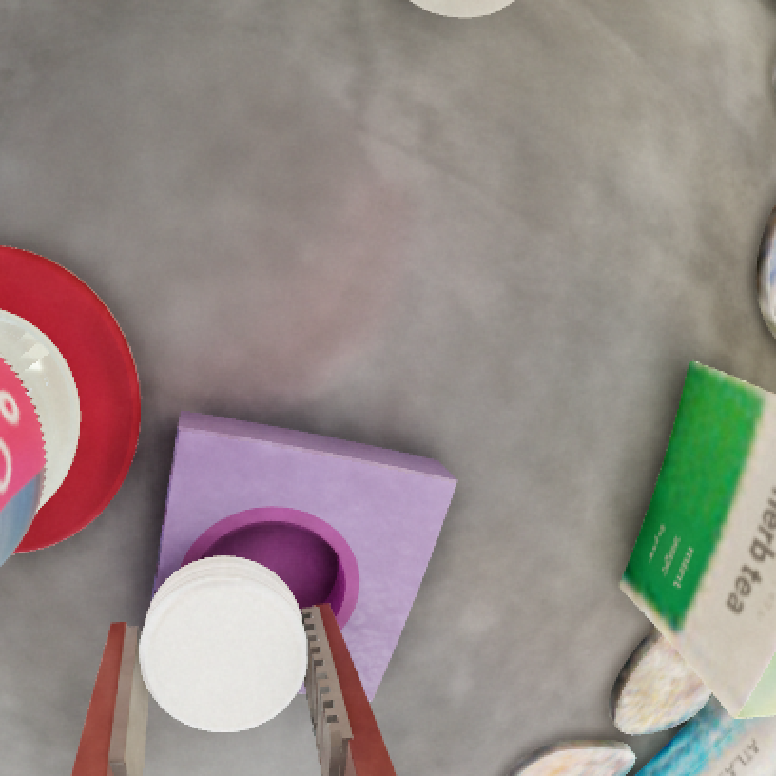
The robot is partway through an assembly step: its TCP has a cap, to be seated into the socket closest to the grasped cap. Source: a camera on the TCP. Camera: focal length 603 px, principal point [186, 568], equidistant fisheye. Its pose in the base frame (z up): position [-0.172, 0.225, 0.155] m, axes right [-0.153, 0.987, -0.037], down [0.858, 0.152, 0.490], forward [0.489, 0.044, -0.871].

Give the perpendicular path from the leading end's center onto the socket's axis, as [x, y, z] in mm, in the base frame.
[-6.2, 11.4, 0.0]
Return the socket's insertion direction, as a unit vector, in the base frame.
[0.00, 0.00, -1.00]
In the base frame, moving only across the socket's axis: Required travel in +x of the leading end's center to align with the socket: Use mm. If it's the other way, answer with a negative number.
-6.2
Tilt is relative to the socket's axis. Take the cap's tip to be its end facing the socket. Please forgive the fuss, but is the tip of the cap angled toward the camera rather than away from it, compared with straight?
No
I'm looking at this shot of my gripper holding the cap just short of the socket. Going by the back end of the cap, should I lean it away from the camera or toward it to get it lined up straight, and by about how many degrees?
Away from the camera, 12.8°
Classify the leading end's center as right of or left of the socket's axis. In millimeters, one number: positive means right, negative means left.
-12.7
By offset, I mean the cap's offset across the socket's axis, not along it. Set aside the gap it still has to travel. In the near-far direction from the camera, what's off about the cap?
It's too far from the camera.
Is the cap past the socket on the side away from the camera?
Yes
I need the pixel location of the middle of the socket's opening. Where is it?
[268, 591]
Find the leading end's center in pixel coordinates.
[224, 630]
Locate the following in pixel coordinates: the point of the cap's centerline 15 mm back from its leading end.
[223, 654]
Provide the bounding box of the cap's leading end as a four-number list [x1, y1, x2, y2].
[147, 555, 300, 697]
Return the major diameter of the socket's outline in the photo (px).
155 px
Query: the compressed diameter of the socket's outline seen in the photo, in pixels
132 px
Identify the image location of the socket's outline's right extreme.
[345, 584]
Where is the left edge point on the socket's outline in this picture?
[191, 599]
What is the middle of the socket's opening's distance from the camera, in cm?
16.3 cm
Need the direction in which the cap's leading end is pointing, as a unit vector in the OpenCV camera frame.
[0.07, -0.29, 0.96]
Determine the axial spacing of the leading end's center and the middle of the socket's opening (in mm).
12.1 mm
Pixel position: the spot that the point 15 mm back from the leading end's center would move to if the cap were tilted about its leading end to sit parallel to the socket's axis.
[225, 666]
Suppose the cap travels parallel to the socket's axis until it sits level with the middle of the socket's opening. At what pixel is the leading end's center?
[223, 604]
